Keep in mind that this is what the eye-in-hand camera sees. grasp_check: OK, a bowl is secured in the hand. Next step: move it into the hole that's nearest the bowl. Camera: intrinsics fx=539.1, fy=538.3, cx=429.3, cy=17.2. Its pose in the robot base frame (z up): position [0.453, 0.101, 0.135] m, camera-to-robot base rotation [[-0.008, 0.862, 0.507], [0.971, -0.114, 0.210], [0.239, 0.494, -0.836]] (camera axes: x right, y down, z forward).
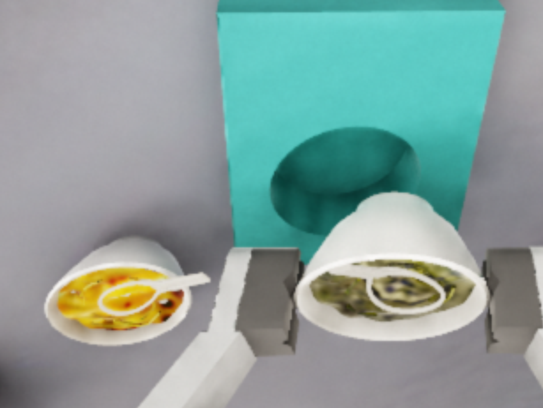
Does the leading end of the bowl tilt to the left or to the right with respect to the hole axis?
right
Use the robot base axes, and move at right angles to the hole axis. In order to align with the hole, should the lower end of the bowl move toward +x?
yes
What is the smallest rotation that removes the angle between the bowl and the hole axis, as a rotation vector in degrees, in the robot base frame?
[-12, -9, 0]
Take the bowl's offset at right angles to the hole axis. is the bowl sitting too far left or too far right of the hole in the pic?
too far right
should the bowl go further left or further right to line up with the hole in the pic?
further left
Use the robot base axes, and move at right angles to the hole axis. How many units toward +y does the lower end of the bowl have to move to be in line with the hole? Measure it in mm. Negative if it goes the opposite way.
-10.3
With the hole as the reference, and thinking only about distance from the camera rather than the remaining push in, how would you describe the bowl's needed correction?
Further from the camera
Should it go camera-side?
No.
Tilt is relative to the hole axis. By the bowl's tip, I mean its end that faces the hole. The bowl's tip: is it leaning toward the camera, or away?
toward
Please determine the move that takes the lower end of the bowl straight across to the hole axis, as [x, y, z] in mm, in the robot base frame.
[6.1, -10.3, 0.0]
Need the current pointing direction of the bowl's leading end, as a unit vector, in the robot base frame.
[-0.16, 0.21, -0.96]
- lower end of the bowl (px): (395, 213)
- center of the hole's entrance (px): (347, 184)
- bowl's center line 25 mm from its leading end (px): (392, 319)
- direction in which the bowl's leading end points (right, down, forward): [-0.02, -0.64, 0.77]
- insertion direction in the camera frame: [-0.24, -0.49, 0.84]
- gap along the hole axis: 18.0 mm
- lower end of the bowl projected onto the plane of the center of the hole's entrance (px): (383, 162)
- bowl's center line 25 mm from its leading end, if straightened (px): (416, 307)
